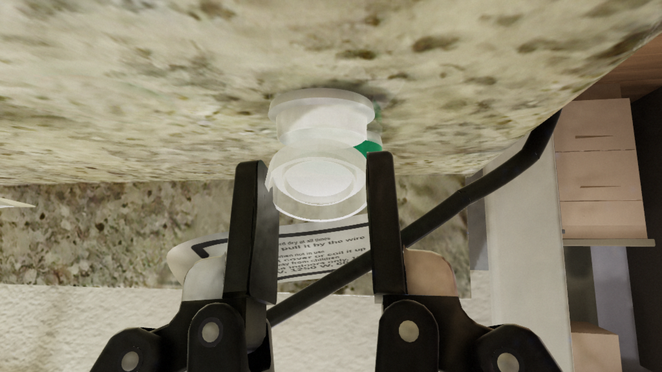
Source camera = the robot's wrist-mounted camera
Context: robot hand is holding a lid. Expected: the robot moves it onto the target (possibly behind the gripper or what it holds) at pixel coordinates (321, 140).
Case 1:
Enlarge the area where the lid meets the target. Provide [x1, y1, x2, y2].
[240, 50, 400, 210]
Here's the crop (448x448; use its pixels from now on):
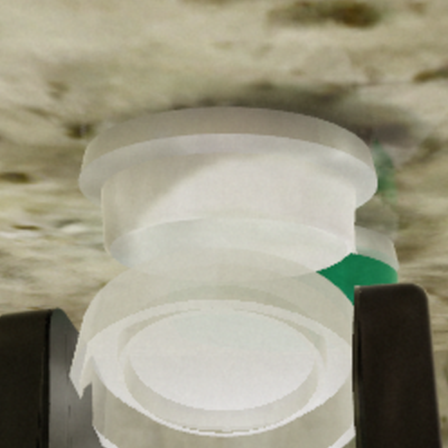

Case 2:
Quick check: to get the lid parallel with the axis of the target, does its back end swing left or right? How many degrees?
Right, 1°

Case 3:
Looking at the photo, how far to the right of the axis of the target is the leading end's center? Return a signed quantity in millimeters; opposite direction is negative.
-0.6

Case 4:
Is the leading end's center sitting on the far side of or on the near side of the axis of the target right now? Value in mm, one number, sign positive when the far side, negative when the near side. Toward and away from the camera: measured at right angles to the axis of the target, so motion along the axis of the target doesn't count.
2.3

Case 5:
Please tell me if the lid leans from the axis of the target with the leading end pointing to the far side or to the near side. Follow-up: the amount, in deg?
Far side, 28°

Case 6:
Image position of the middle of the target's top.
[228, 253]

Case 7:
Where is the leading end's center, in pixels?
[222, 348]

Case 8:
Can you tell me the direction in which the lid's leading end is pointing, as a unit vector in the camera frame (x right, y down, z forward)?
[0.01, -0.81, 0.59]

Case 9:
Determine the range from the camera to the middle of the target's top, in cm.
10.7 cm

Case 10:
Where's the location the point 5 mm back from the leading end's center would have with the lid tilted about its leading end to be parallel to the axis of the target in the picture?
[221, 393]

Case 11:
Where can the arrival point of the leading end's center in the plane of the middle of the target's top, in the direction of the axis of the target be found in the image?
[223, 259]

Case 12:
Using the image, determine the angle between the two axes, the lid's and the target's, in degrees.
28°
